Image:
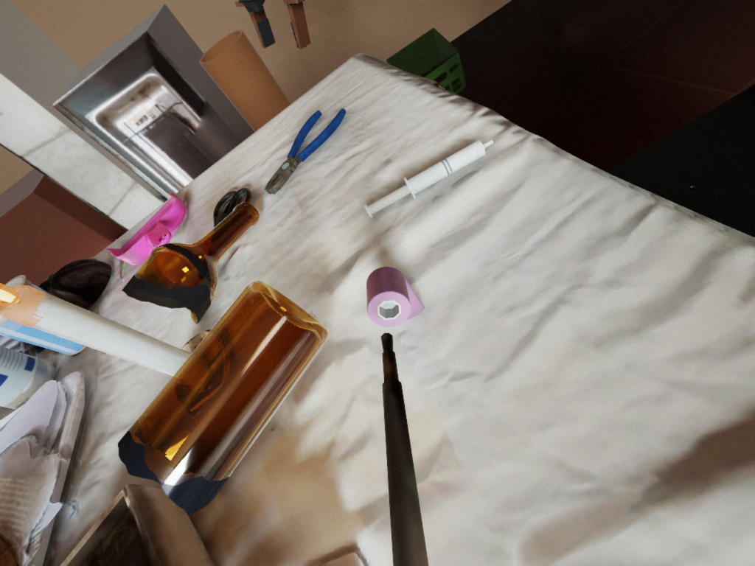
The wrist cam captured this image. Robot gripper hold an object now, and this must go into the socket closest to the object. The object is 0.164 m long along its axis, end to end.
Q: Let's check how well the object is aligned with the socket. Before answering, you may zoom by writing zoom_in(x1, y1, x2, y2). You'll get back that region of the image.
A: zoom_in(340, 290, 470, 420)
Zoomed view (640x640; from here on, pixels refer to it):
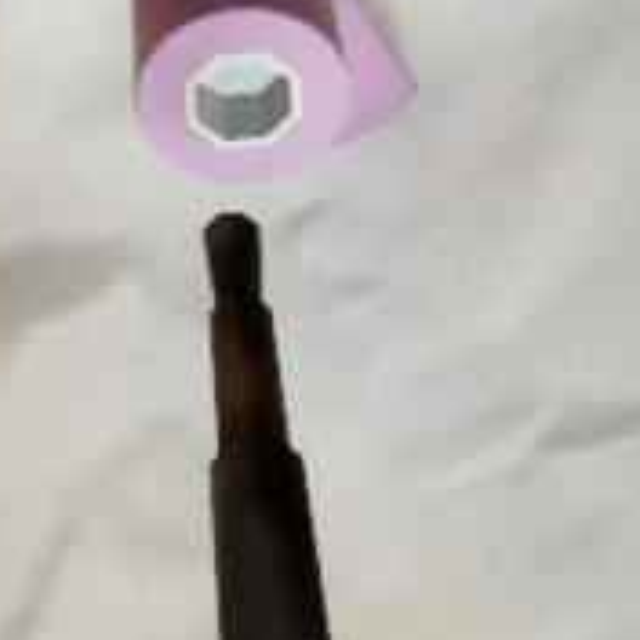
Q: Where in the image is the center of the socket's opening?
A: (243, 100)
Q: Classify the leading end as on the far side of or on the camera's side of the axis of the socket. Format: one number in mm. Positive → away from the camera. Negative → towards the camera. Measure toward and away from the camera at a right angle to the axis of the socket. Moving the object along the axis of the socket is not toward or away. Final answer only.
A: 0.0
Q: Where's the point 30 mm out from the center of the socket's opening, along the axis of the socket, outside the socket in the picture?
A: (262, 257)
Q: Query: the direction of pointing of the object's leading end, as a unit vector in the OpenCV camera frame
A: [-0.02, -0.31, 0.95]
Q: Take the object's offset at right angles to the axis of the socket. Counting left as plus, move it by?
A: -3.2 mm
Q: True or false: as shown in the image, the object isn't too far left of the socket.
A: False
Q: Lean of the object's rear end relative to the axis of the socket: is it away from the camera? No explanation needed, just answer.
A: no
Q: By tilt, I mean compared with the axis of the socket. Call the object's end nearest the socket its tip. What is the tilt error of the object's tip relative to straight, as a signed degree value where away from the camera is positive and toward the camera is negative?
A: +13°
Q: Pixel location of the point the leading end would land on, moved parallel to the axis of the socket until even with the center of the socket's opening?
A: (218, 103)
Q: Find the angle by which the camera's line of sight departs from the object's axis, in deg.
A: 27
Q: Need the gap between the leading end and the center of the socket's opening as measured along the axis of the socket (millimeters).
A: 25.4
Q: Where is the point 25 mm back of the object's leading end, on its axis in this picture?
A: (243, 347)
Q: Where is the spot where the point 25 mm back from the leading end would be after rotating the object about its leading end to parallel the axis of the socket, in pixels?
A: (248, 393)
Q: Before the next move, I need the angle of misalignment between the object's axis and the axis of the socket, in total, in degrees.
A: 13
